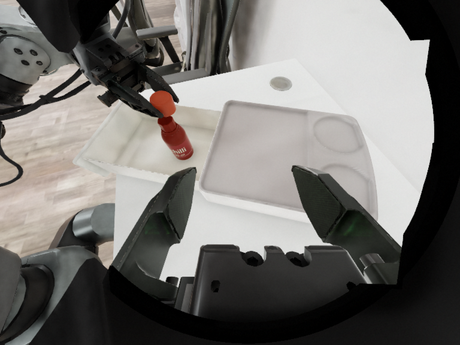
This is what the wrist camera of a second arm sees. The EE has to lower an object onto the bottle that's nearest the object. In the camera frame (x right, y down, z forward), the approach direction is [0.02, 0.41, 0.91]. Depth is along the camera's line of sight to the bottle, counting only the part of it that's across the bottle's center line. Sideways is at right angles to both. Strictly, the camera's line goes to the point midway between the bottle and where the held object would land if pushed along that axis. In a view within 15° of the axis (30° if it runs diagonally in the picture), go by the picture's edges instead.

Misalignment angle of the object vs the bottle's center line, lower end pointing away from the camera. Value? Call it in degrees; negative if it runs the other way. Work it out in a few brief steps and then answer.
If it were straight, the object would be seen about 54° from end-on
It's seen about 49° from end-on
Its rear end leans 54 - 49 = 5° toward the camera, so its lower end points away from the camera
Answer: 5
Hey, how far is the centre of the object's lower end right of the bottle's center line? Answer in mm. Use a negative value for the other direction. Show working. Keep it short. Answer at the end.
Lower end at (165, 109), bottle at (165, 119)
Gap along the axis ≈ 16.8 mm
Pushed straight on, it lands at (170, 117)
Its miss has a component of 5.8 px right
Scale that way ≈ 0.63 px/mm
Offset = 5.8 / 0.63 = 9.2 mm
Answer: 9.2
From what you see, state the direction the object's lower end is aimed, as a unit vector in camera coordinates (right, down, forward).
[-0.05, 0.37, 0.93]
